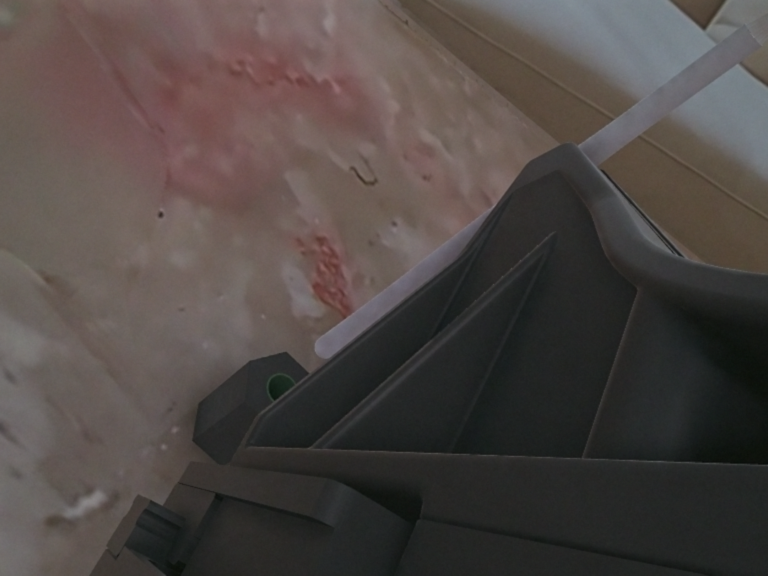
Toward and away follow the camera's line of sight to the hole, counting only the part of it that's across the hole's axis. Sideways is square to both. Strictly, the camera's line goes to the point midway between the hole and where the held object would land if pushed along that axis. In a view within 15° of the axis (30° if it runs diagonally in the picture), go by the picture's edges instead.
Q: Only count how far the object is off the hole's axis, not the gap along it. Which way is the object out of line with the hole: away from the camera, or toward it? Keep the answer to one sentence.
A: It is out of line toward the camera.

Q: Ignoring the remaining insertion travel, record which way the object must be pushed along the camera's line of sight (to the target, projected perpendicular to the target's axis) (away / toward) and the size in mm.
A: Away, 11 mm
